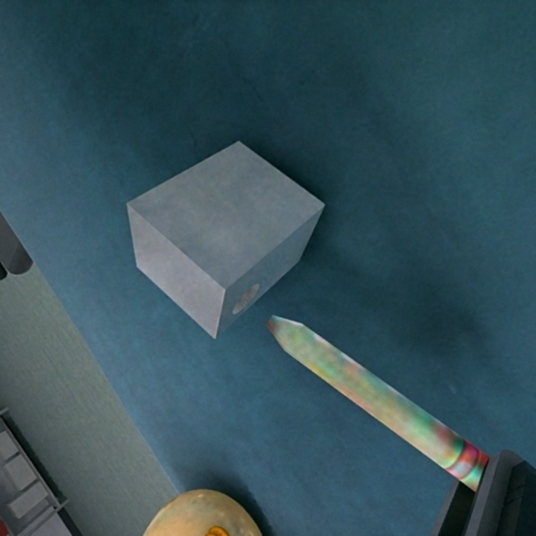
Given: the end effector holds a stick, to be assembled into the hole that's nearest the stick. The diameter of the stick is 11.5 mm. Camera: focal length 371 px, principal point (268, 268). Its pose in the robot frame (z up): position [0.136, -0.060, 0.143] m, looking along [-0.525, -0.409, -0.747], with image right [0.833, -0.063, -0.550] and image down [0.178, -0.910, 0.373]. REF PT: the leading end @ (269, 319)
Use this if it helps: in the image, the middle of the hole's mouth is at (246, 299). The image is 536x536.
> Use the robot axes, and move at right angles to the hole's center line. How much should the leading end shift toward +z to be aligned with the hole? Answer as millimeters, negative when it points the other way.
-3.2
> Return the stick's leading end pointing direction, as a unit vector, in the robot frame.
[-0.89, 0.45, 0.05]
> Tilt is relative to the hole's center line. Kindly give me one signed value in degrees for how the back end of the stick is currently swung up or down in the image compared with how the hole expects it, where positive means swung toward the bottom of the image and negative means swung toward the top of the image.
-5°
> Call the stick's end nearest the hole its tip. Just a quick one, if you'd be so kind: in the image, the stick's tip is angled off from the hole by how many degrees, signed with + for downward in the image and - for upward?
+5°
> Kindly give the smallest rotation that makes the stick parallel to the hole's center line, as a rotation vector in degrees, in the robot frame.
[-2, -3, -4]
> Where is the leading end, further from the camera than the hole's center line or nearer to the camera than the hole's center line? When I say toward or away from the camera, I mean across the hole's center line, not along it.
nearer
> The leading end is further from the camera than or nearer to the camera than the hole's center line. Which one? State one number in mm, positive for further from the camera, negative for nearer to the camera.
-4.5
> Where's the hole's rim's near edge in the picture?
(242, 295)
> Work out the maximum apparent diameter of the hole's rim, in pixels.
39
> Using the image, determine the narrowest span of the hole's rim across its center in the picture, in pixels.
9
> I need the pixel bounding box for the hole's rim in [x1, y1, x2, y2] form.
[232, 283, 259, 314]
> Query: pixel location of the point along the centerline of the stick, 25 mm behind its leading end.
(325, 360)
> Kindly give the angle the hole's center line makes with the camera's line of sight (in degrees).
76
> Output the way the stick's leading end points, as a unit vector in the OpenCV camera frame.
[-0.80, -0.55, 0.25]
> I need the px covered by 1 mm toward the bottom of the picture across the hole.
2.6
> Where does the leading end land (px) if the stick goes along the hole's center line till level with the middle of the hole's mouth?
(243, 297)
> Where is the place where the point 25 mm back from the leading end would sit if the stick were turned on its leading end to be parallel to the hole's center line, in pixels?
(322, 365)
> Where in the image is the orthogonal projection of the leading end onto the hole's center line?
(270, 320)
